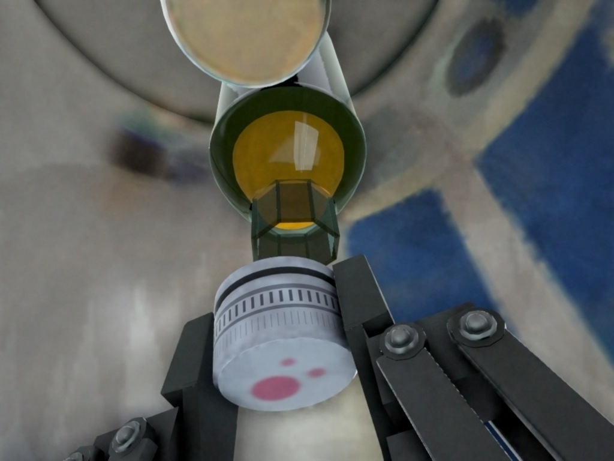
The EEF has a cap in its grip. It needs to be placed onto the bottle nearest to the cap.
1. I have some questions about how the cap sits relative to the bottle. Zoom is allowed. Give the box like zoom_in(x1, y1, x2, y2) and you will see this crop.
zoom_in(120, 140, 420, 440)
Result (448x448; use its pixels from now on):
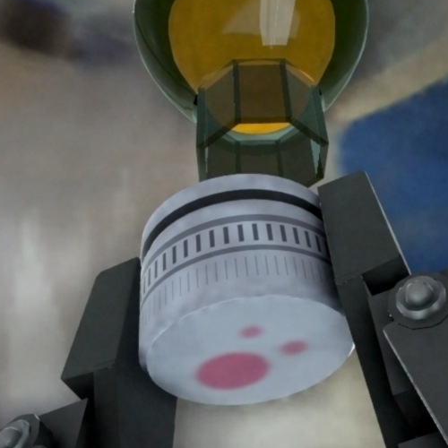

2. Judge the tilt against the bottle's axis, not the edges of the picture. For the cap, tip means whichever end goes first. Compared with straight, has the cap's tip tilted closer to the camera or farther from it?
Farther from the camera.

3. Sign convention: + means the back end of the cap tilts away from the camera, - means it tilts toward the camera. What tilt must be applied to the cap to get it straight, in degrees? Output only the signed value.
+5

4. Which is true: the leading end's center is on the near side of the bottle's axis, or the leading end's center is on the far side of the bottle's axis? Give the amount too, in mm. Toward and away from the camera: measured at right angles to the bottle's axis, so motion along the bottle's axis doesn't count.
0.2 mm to the near side

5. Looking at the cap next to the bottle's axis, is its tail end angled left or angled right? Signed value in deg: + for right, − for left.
+4

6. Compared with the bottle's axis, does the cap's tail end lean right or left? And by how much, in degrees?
4° right
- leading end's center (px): (239, 242)
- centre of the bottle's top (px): (263, 163)
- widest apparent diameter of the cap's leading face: 194 px
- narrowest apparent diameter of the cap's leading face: 123 px
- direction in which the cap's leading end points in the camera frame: [-0.14, -0.65, 0.75]
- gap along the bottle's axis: 15.7 mm
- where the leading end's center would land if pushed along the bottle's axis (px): (237, 164)
